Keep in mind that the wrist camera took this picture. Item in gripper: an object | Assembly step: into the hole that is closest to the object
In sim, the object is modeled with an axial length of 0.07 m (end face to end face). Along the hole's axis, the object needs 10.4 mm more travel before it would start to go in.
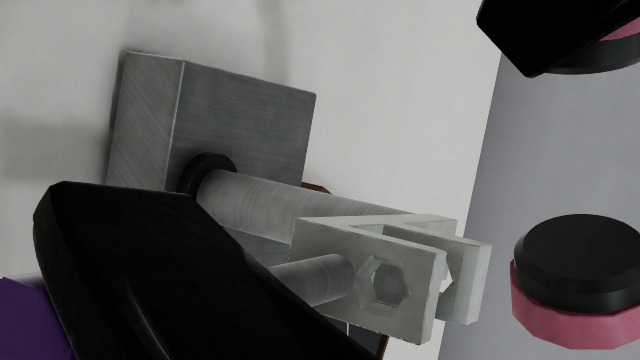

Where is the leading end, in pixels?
[343, 274]
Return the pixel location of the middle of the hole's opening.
[380, 286]
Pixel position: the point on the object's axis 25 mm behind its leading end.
[264, 294]
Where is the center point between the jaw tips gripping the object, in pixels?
[88, 283]
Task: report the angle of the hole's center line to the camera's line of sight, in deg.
26
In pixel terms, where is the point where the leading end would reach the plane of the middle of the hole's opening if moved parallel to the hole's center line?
[368, 269]
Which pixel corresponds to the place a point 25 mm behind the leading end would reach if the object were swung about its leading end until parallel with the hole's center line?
[267, 287]
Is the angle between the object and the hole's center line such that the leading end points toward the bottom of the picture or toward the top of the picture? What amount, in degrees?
2 deg up
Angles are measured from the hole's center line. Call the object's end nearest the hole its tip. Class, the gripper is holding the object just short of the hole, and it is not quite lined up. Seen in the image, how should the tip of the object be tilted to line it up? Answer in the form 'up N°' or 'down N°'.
down 2°
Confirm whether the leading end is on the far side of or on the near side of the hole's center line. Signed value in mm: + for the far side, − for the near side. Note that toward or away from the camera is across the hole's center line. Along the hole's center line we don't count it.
2.0
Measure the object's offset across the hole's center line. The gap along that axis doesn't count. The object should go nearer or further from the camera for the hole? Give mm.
Nearer, 2.0 mm.
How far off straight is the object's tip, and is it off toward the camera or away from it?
2°, toward the camera
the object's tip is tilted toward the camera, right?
yes
